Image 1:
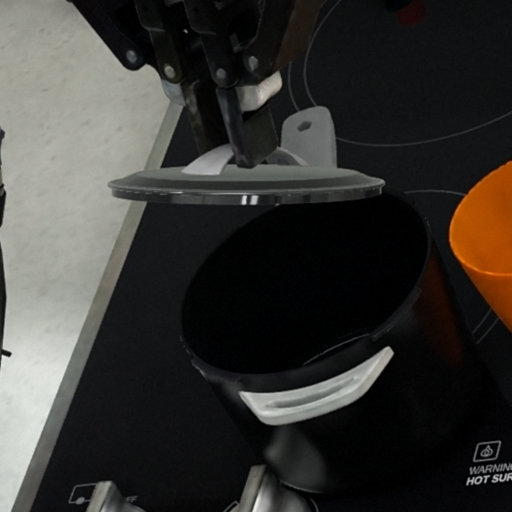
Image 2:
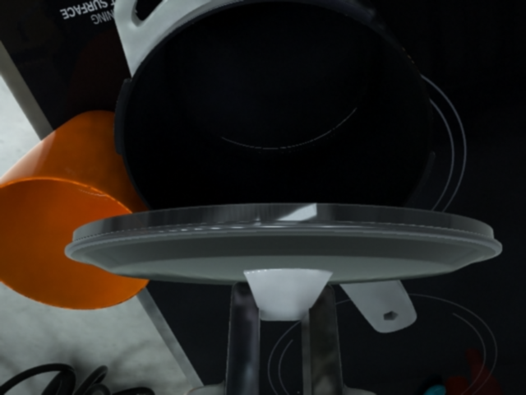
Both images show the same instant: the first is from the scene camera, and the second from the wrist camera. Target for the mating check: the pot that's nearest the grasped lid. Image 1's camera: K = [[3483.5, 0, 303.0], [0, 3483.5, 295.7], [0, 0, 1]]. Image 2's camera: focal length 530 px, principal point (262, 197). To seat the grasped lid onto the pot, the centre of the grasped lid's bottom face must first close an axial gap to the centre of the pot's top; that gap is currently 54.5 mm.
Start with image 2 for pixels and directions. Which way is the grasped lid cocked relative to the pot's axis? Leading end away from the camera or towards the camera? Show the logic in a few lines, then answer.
If it were straight, the grasped lid would be seen about 43° from end-on
It's seen about 82° from end-on
Its tail end leans 82 - 43 = 39° away from the camera, so its leading end points towards the camera
So: towards
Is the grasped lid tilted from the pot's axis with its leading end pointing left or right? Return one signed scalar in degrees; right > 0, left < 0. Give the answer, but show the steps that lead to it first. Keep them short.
Leading end at (280, 243)
20 mm back along its center line: (281, 317)
If it were straight, that would be at (282, 298)
The difference has a component of 1.7 px left
At about 3.84 px/mm, that's 1.7 / 3.84 = 0.4 mm
Its tail end leans asin(0.4 / 20) = 1° that way, so its leading end points right
So: 1
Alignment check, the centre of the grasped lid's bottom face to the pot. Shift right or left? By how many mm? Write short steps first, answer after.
Leading end at (280, 243), pot at (275, 154)
Gap along the axis ≈ 54.5 mm
Pushed straight on, it lands at (276, 140)
Its miss has a component of 1.7 px right
Scale that way ≈ 2.75 px/mm
Offset = 1.7 / 2.75 = 0.6 mm
So: 0.6 mm left
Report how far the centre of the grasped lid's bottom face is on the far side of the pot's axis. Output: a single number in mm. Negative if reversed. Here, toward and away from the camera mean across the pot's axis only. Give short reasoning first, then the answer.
Image 2: leading end at (280, 243), pot at (275, 154)
Image 1: leading end at (246, 193), pot at (303, 279)
Let g be the gap along the axis, d the offset away from image 2's camera, and s the offset to the right in image 2
s ≈ 0.6 mm
In image 2 it looks 24.9 mm out along the axis: 0.55 g + 0.84 d = 24.9
In image 1 it looks 41.6 mm out along the axis: 0.81 g + 0.43 d + 0.41 s = 41.6
Solving: g = 54.1 mm, d = -5.8 mm
So: -5.8
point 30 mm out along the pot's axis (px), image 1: (276, 227)
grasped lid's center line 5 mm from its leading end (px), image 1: (246, 181)
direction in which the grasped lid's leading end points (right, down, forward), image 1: [0.00, 0.99, 0.11]
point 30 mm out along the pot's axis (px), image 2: (277, 205)
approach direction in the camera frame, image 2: [0.00, -0.62, 0.79]
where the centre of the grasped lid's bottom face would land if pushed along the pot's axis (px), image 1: (296, 289)
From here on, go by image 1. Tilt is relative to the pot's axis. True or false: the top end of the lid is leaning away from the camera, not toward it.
True
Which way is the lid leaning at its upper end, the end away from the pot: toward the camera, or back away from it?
Back away from it
